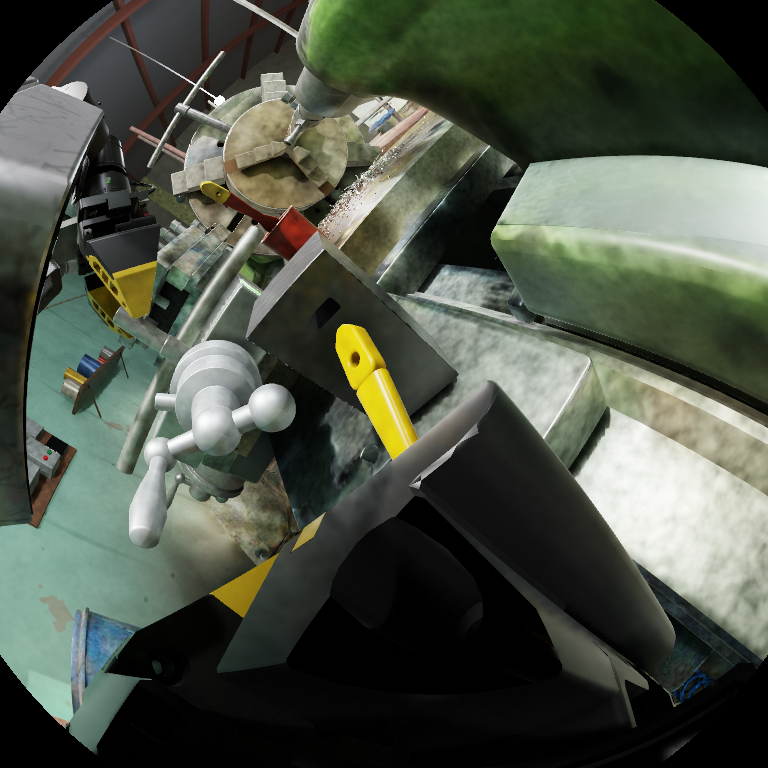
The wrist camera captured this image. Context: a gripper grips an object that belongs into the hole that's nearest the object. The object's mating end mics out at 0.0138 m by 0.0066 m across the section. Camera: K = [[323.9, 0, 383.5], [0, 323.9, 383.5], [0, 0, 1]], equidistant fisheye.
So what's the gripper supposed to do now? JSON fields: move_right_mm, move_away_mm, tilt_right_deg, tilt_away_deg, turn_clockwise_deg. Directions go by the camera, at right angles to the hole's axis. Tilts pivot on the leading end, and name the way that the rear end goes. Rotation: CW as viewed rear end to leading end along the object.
{"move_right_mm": -6.5, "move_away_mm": 0.6, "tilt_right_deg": -8, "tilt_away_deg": -17, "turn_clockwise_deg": 15}
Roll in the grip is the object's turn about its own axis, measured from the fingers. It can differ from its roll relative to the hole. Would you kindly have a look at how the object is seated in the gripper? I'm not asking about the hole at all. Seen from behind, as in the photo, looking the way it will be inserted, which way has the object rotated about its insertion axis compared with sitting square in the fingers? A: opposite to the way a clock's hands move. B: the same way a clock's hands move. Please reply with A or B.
A
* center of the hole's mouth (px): x=324, y=313
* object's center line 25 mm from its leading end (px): x=369, y=378
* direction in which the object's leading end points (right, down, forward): [-0.40, -0.76, 0.51]
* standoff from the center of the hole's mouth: 18.5 mm
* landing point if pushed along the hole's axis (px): x=338, y=308
